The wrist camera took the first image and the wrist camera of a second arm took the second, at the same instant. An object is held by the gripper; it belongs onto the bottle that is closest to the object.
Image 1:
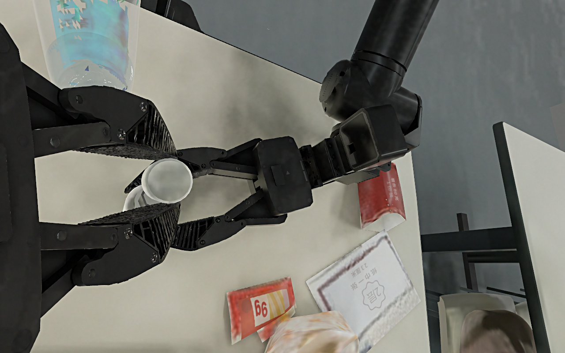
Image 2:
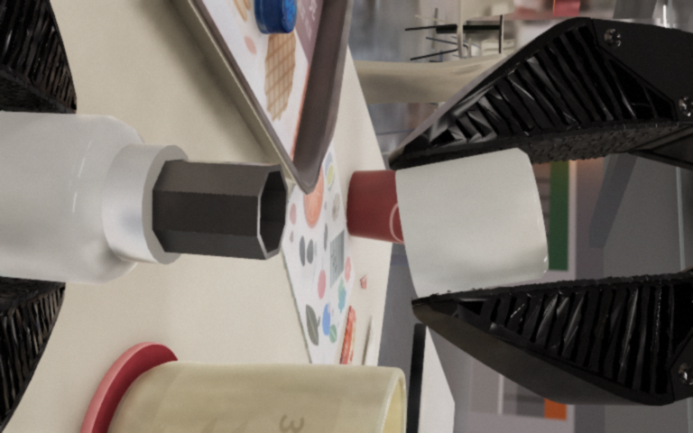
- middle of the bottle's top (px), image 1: (157, 195)
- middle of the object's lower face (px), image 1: (163, 181)
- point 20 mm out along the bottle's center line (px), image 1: (161, 188)
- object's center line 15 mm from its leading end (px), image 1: (167, 181)
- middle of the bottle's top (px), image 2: (273, 211)
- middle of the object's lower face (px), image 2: (408, 233)
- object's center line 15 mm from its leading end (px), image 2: (480, 221)
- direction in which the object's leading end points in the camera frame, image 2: [-0.97, 0.18, 0.15]
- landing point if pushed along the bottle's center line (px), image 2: (272, 224)
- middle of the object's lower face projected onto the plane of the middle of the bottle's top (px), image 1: (156, 191)
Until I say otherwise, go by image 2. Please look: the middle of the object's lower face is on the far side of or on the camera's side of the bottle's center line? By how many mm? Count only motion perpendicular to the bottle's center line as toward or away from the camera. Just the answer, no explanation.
0 mm
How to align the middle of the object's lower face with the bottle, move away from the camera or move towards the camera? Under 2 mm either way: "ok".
ok
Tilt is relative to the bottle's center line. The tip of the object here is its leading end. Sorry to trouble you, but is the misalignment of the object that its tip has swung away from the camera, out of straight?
No
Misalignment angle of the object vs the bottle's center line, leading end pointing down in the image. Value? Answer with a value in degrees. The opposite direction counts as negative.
14
